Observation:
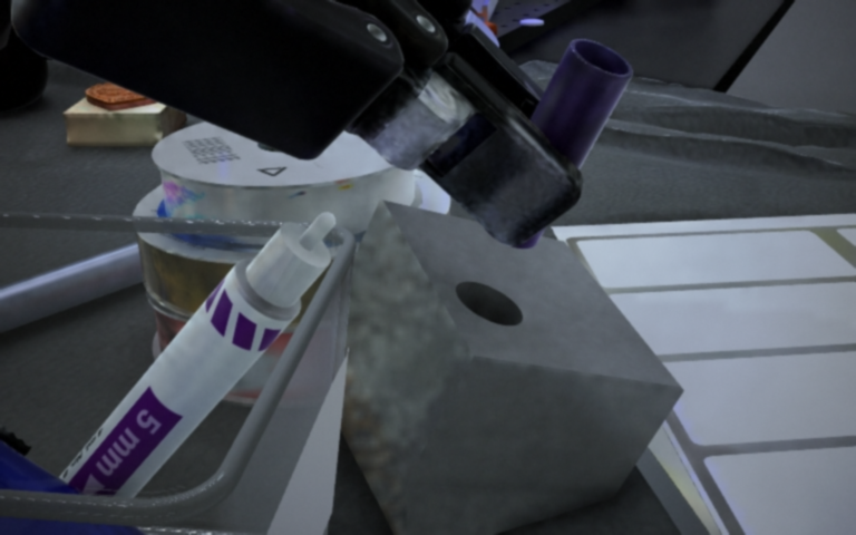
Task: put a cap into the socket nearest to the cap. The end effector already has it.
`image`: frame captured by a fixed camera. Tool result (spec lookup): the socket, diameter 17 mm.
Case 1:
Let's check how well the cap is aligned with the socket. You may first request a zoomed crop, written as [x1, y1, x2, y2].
[290, 0, 740, 450]
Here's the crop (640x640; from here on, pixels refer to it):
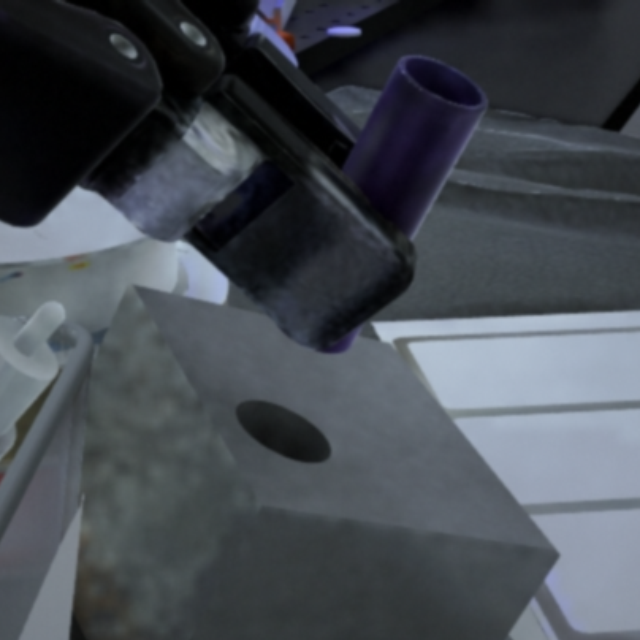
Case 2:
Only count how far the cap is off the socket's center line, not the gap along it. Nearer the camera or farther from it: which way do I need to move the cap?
Nearer the camera.
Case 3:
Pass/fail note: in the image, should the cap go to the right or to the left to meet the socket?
To the right
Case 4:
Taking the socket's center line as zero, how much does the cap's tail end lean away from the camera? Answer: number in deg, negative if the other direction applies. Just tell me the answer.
-10
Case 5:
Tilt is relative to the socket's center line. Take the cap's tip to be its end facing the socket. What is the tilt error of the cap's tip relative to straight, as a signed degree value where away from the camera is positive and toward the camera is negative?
+10°
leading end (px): [311, 324]
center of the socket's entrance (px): [283, 430]
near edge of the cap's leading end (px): [299, 345]
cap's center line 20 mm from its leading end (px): [366, 224]
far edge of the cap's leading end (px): [322, 304]
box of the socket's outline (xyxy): [236, 400, 330, 463]
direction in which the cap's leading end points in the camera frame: [-0.37, 0.73, 0.57]
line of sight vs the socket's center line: 65°
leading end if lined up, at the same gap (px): [332, 338]
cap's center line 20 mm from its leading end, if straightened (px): [367, 215]
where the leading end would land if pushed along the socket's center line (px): [263, 416]
